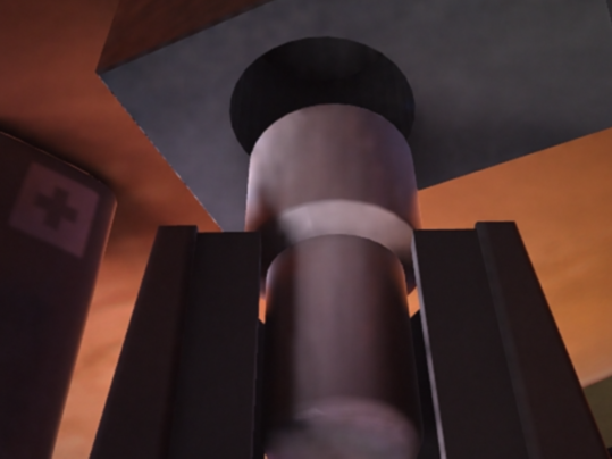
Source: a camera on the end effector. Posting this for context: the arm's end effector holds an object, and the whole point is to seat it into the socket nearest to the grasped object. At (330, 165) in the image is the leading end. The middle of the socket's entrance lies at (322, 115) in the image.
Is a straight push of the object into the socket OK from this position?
No. Shift the object 1.1 mm left and 6.2 mm towards the camera. Then slide it straight in.

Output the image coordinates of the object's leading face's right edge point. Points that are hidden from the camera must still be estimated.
(412, 163)

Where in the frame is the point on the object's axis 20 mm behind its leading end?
(334, 267)

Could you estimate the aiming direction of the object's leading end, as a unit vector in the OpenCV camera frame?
[-0.01, -0.69, 0.72]

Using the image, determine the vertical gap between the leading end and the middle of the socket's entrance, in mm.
4.1

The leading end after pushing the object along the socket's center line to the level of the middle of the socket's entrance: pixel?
(330, 147)

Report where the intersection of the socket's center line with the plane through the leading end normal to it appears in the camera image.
(322, 133)
